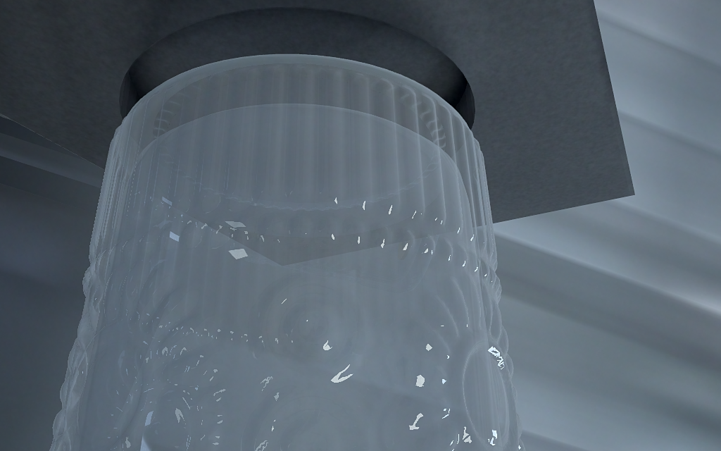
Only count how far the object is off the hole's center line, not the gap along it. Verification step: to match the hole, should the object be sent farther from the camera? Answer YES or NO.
YES
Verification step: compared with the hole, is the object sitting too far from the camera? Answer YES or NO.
NO
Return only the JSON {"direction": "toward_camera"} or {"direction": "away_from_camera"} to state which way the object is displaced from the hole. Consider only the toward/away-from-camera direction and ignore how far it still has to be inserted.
{"direction": "toward_camera"}
